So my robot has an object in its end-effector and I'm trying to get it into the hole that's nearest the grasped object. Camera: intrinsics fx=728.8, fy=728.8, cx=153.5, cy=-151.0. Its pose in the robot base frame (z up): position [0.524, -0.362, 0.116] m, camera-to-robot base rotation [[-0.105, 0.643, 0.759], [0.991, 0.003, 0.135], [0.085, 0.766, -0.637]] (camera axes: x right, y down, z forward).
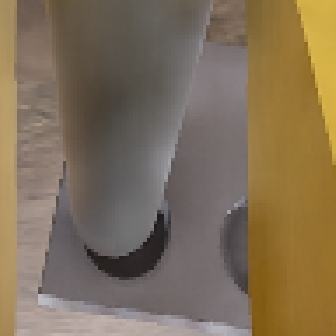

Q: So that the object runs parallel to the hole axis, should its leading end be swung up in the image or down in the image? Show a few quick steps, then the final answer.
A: Leading end at (115, 204)
50 mm back along its center line: (118, 154)
If it were straight, that would be at (128, 147)
The difference has a component of 7.8 px down in the image
At about 4.36 px/mm, that's 7.8 / 4.36 = 1.8 mm
Its rear end leans asin(1.8 / 50) = 2° that way, so its leading end points up in the image
=> down

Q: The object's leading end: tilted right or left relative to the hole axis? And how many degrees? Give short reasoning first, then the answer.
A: Leading end at (115, 204)
50 mm back along its center line: (118, 154)
If it were straight, that would be at (128, 147)
The difference has a component of 10.0 px left
At about 4.22 px/mm, that's 10.0 / 4.22 = 2.4 mm
Its rear end leans asin(2.4 / 50) = 3° that way, so its leading end points right
=> 3 degrees right

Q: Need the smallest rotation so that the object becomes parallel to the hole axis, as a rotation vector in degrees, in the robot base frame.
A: [0, -2, -3]

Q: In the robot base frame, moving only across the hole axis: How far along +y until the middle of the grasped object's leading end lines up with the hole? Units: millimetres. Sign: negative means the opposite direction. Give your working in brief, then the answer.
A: Move right ≈ 3.6 mm, along [0.00, 1.00, 0.09]
Move down in the image ≈ 4.4 mm, along [0.00, -0.09, 1.00]
y: 3.6 × 1.0 + 4.4 × -0.09 = 3.2 mm
=> 3.2

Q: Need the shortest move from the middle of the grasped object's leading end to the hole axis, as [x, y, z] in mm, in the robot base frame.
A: [0.0, 3.2, 4.7]

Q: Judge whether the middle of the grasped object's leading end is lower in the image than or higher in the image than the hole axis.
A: higher

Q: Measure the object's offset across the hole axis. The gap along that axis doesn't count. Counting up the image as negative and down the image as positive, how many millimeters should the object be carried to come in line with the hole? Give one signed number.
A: +4.4 mm

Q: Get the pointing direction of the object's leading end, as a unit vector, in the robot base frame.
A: [1.00, 0.05, -0.03]
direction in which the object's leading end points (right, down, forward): [-0.06, 0.62, 0.78]
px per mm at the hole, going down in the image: 3.8

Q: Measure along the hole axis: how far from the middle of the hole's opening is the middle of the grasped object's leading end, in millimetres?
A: Hard to tell when looking along the axis: about 0 to 16 mm. A look from the side would help.
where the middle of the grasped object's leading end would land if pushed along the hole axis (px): (114, 206)
